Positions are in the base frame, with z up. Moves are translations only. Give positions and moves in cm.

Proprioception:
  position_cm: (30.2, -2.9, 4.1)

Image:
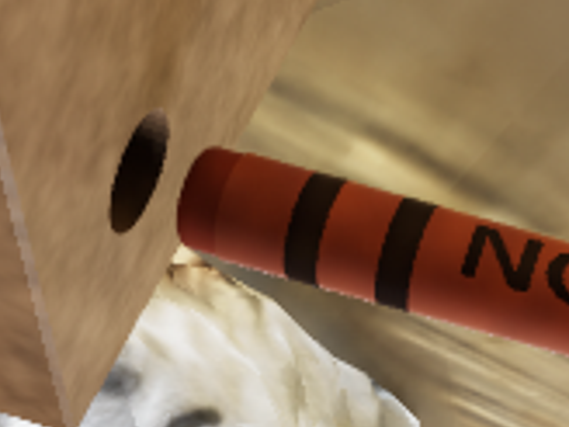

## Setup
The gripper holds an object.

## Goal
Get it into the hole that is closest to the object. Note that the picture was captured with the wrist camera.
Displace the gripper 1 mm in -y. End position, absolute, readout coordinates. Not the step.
(30.2, -3.0, 4.1)
